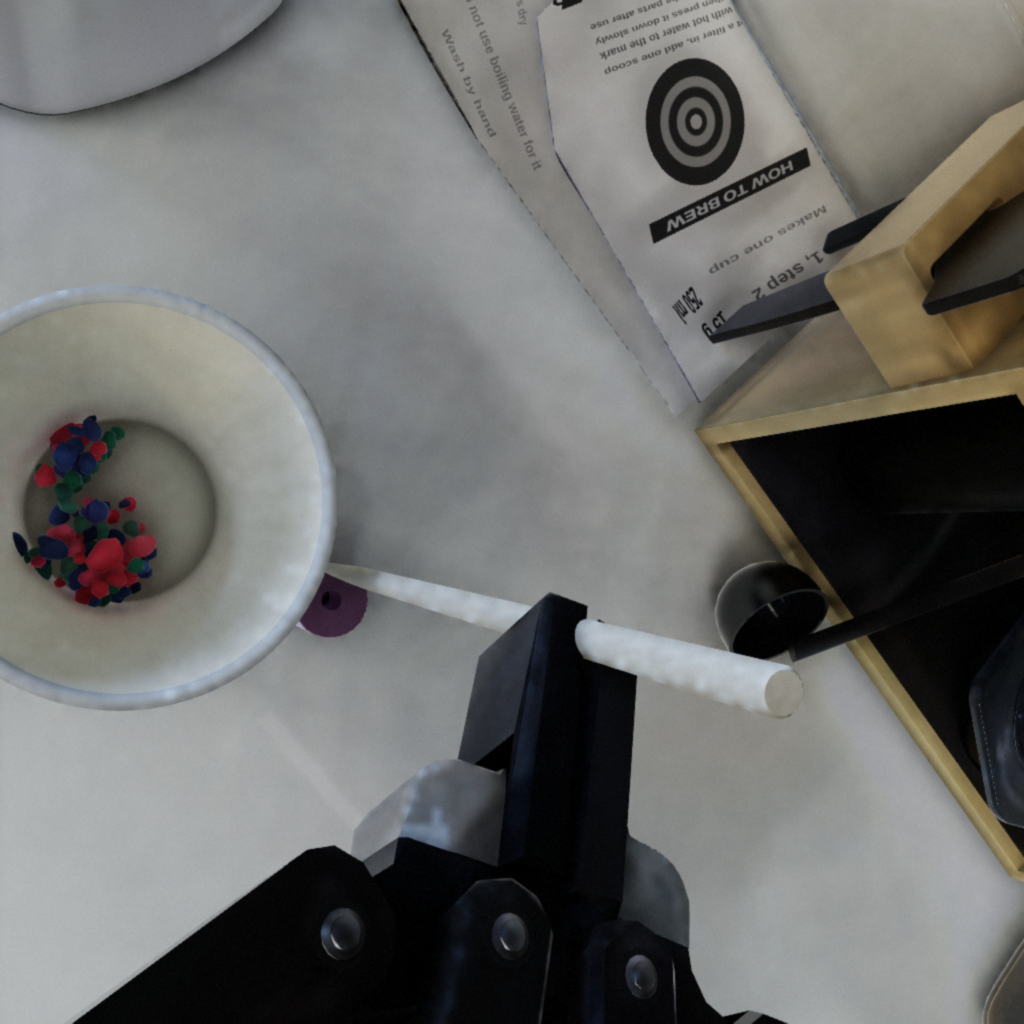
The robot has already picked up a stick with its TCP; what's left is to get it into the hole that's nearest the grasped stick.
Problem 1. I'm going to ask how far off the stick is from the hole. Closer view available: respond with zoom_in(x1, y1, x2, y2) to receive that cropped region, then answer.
zoom_in(220, 490, 380, 650)
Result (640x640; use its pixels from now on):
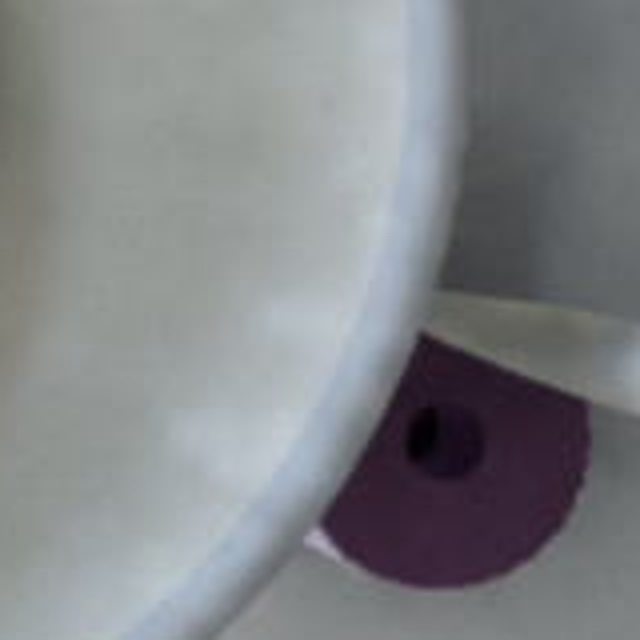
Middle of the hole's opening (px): (446, 441)
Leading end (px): (435, 313)
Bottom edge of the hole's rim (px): (446, 482)
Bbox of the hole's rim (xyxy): [406, 401, 486, 482]
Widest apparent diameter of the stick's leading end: 46 px
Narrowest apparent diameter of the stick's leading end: 45 px
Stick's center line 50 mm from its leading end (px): (594, 356)
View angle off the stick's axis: 11.6°
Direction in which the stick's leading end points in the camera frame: [-0.37, 0.00, 0.93]

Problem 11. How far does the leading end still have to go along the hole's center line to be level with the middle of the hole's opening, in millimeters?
Unclear when looking along the axis: about 0 to 15 mm. A side view would help.
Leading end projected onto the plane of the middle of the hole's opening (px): (418, 310)

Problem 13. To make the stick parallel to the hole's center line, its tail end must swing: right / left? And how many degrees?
Right, 0.4°

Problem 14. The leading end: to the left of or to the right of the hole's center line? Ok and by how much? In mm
Left, 2.1 mm

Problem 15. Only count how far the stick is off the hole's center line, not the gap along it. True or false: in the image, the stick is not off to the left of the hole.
False

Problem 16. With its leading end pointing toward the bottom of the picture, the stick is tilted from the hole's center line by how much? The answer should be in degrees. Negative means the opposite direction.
-1.3

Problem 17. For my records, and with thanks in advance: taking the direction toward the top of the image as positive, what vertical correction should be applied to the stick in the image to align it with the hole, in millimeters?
-9.9 mm
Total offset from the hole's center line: 10.1 mm
